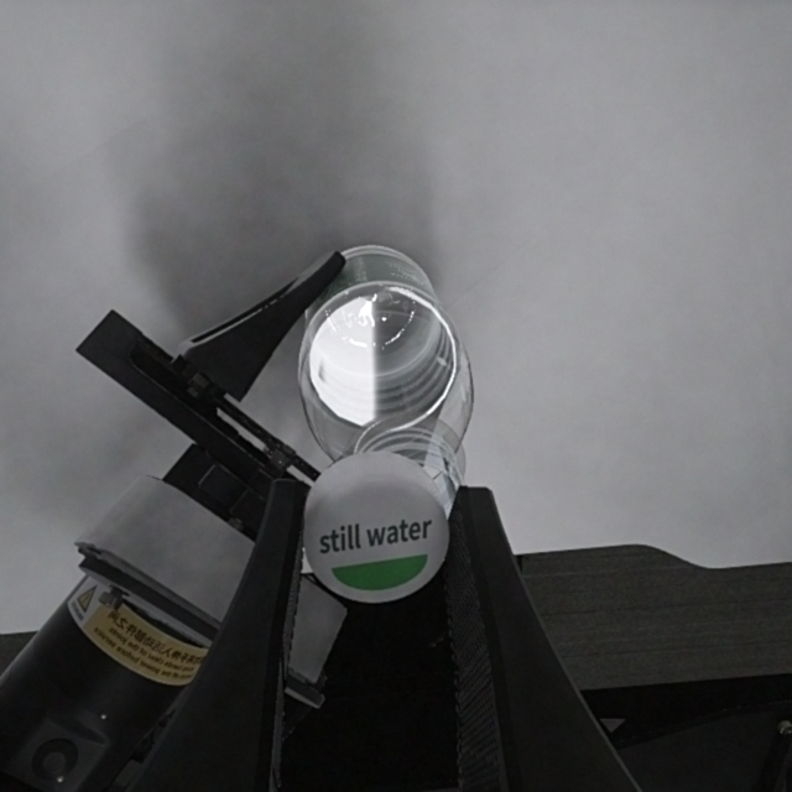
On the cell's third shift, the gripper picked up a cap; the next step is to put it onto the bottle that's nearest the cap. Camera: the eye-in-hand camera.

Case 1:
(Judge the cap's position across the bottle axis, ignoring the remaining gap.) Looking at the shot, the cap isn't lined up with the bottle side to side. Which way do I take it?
Right
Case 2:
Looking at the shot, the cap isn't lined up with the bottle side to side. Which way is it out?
Left
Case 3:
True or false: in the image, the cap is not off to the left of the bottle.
False
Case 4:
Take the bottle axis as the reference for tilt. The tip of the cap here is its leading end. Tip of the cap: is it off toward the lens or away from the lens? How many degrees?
Away from the lens, 5°
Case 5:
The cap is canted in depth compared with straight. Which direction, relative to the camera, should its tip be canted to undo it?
Toward the camera
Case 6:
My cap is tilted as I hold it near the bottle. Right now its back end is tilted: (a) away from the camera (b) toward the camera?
b
